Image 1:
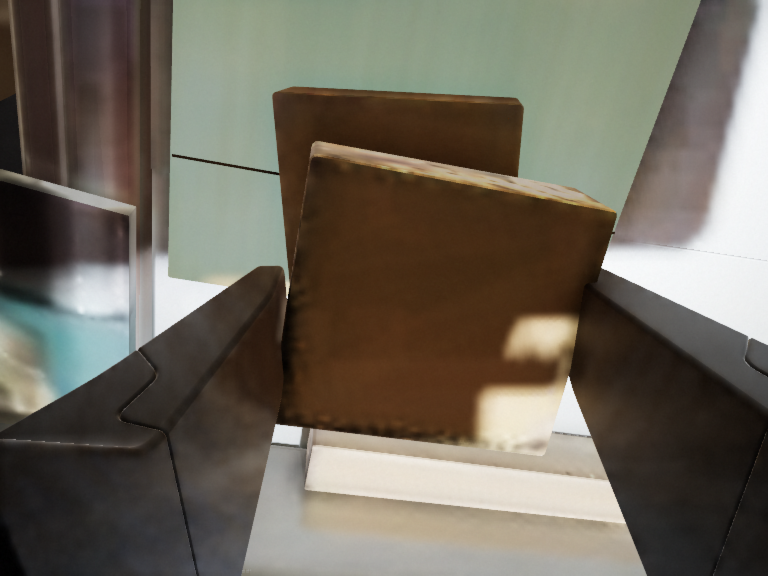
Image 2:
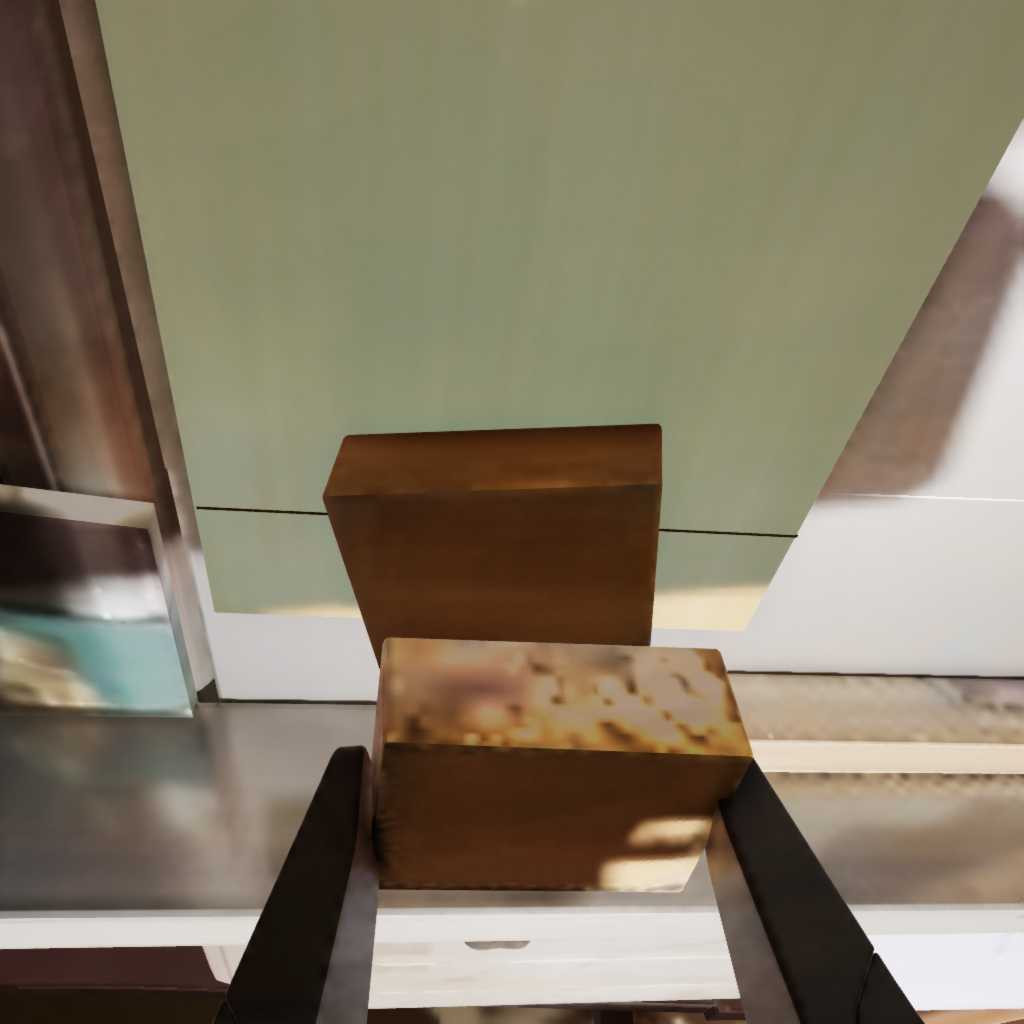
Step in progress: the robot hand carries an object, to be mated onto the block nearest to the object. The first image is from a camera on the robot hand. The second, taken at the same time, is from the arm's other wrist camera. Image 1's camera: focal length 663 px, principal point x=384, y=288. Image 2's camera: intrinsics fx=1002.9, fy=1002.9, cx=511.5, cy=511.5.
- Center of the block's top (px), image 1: x=399, y=211
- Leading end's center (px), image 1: x=422, y=286
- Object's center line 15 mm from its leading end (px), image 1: x=427, y=332
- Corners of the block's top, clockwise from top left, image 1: x=269, y=93, x=528, y=88, x=508, y=311, x=291, y=317
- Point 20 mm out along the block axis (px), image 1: x=406, y=256
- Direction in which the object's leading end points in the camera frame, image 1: [-0.01, -0.48, 0.88]
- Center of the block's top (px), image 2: x=505, y=584
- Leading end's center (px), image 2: x=534, y=723
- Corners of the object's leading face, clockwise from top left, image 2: x=379, y=627, x=746, y=646, x=657, y=799, x=368, y=789
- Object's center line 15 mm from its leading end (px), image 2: x=539, y=825
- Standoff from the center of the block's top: 20 mm
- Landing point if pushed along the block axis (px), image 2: x=525, y=604
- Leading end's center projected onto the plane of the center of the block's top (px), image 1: x=413, y=237

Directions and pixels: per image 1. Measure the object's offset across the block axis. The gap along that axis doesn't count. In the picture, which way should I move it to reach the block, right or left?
left

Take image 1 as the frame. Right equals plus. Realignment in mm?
-2 mm

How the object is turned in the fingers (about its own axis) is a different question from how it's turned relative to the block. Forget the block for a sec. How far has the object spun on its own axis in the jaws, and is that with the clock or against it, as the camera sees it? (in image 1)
11 degrees with the clock

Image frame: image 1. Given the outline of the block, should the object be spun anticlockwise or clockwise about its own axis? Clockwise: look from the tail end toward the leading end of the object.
Anticlockwise

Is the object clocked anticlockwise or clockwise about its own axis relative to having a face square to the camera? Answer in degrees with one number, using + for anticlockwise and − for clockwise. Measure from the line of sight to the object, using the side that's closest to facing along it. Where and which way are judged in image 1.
-19

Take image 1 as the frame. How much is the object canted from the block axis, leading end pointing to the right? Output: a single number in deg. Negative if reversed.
1

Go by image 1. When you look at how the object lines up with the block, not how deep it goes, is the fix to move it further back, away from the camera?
No

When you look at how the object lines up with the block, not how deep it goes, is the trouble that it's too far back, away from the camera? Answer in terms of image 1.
Yes

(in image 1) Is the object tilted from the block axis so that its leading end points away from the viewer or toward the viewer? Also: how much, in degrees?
Away, 1°
